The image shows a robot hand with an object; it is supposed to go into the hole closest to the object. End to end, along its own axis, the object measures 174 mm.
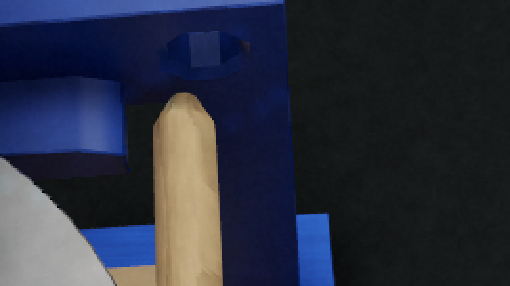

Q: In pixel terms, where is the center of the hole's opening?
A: (204, 55)

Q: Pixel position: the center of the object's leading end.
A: (183, 100)

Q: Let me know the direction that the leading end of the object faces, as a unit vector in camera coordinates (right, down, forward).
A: [0.05, -0.72, 0.69]

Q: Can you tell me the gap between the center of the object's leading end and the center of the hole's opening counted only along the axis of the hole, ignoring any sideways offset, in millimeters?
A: 3 mm

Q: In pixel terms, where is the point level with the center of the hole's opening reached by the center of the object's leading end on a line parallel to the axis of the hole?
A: (182, 83)

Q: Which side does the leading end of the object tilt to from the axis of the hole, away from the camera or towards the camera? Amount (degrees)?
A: away, 14°

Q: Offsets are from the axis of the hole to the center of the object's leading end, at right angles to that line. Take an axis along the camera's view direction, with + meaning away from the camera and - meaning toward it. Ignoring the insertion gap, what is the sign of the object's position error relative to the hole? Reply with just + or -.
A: +

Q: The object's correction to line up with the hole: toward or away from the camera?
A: Toward

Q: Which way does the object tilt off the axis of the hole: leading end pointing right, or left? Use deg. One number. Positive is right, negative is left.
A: 1

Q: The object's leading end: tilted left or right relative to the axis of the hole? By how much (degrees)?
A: right, 1°
